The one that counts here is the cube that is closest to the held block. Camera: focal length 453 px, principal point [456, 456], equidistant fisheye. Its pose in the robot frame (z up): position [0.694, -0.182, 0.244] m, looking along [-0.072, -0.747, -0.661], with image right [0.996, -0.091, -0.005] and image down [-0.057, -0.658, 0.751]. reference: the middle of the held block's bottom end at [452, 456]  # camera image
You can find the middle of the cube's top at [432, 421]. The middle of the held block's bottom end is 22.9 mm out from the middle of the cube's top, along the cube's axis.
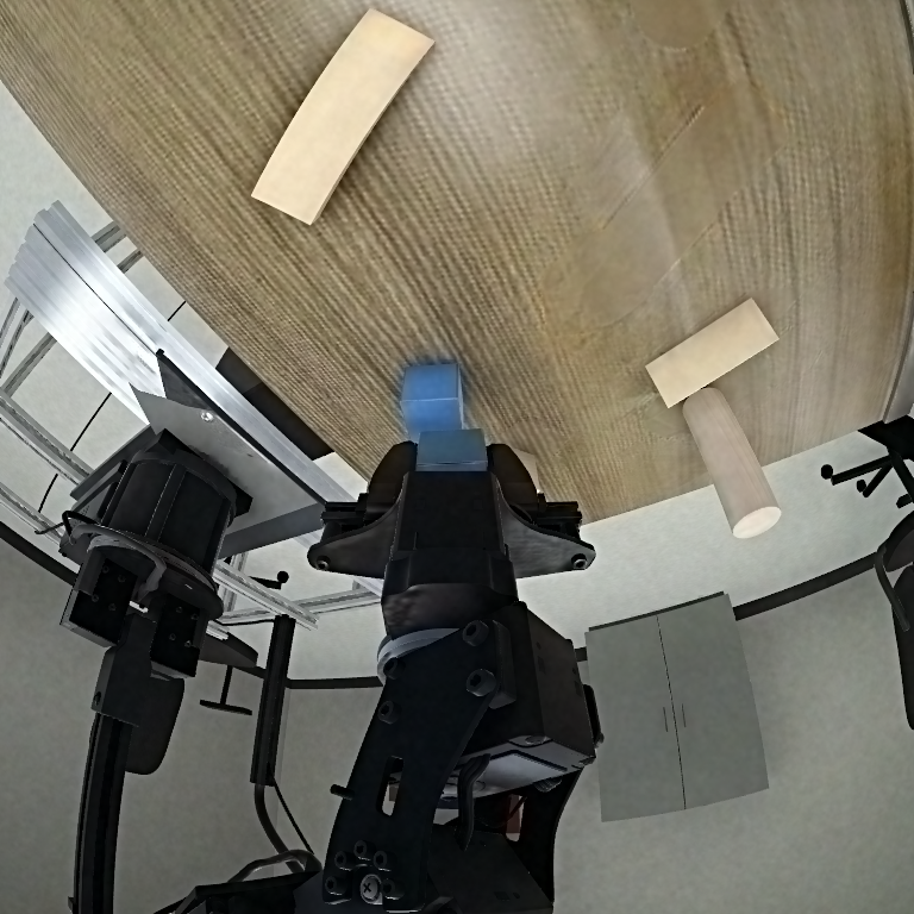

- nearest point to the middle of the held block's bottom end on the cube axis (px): [430, 455]
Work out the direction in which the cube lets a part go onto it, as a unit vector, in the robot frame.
[0.00, 0.00, -1.00]
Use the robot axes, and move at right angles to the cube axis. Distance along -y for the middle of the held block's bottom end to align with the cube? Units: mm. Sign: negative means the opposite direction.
-1.6
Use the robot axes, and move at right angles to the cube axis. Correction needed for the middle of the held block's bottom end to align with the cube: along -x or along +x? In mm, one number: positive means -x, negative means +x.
10.4
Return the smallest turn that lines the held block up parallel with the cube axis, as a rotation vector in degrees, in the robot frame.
[18, -2, 0]
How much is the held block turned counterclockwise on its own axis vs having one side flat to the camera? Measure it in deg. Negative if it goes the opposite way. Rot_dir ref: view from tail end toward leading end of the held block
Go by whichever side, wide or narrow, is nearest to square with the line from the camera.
3
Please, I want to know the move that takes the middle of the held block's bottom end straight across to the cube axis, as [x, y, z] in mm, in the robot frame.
[-10.4, 1.6, 0.0]
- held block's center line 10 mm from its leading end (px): [452, 467]
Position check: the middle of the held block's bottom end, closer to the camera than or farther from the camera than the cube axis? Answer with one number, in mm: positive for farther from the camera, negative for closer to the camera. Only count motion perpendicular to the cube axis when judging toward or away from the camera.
0.1
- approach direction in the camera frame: [0.00, -0.75, 0.66]
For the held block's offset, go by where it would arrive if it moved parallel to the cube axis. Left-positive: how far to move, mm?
10.5 mm
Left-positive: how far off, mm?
-10.5 mm
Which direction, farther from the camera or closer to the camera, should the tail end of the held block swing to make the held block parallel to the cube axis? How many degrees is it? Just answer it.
farther, 18°
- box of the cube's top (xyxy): [399, 397, 464, 443]
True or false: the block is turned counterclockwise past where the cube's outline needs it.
False
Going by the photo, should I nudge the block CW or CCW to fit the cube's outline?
Nudge it 3° CCW.
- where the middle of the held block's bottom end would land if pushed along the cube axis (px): [453, 422]
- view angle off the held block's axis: 31°
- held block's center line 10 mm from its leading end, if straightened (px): [452, 472]
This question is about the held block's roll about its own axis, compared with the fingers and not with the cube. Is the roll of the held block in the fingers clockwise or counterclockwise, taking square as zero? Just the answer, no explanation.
counterclockwise
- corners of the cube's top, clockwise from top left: [399, 401], [458, 397], [464, 440], [409, 443]
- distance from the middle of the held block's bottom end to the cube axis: 10.5 mm
